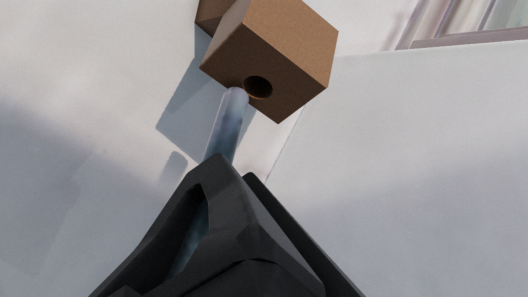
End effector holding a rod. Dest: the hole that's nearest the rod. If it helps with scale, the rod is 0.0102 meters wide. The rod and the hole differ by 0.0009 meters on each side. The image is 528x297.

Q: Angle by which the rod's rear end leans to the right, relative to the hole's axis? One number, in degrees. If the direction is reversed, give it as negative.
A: 2

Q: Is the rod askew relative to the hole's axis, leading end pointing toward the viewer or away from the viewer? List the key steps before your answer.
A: If it were straight, the rod would be seen about 45° from end-on
It's seen about 40° from end-on
Its rear end leans 45 - 40 = 5° toward the viewer, so its leading end points away from the viewer
Answer: Away

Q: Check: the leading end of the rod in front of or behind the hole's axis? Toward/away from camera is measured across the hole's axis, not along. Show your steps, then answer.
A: Leading end at [236, 96], hole at [257, 87]
Gap along the axis ≈ 2.4 mm
Pushed straight in, it lands at [238, 91]
Its miss has a component of 10.4 px away from the viewer
Scale that way ≈ 1.83 px/mm
Offset = 10.4 / 1.83 = 5.7 mm
Answer: Behind
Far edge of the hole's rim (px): [253, 98]
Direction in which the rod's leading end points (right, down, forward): [0.14, -0.69, 0.71]
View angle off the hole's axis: 44°
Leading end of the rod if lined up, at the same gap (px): [256, 91]
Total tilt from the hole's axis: 6°
